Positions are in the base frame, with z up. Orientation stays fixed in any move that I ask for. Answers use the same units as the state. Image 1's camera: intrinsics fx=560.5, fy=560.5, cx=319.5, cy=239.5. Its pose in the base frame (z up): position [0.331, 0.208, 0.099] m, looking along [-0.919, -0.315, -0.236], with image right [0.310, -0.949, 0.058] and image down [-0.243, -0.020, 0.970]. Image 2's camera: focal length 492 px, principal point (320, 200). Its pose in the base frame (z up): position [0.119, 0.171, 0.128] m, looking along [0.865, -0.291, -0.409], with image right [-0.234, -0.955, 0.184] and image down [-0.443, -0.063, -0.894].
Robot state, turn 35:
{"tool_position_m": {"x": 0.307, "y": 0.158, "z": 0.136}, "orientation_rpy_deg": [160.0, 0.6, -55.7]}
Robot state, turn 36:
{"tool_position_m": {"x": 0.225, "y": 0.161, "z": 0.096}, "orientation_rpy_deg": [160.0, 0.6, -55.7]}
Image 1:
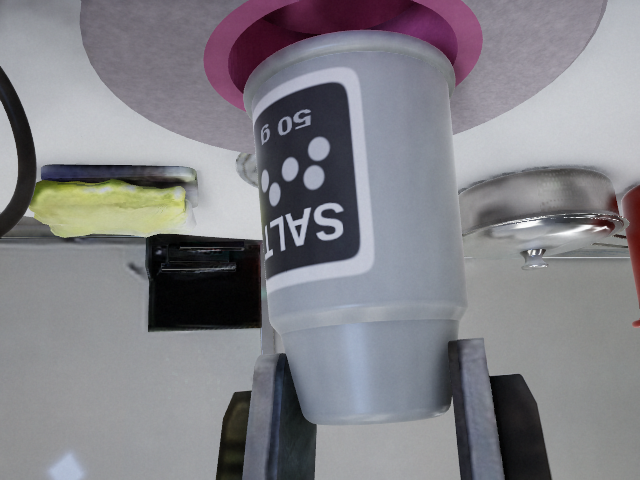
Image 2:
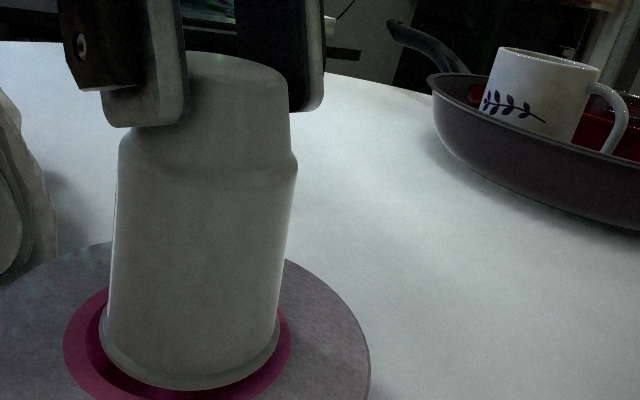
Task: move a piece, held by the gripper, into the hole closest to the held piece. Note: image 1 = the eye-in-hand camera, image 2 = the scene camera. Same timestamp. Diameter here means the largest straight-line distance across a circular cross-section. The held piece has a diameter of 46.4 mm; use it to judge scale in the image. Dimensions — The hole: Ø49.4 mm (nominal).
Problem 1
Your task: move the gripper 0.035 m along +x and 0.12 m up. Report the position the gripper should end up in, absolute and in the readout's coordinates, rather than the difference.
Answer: {"x": 0.260, "y": 0.161, "z": 0.216}

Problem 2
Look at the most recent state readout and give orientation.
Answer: [160.0, 0.6, -55.7]

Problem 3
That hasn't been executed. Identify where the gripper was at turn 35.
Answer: {"x": 0.307, "y": 0.158, "z": 0.136}

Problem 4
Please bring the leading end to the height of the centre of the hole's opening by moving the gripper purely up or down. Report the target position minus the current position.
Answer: {"x": 0.000, "y": 0.000, "z": -0.003}
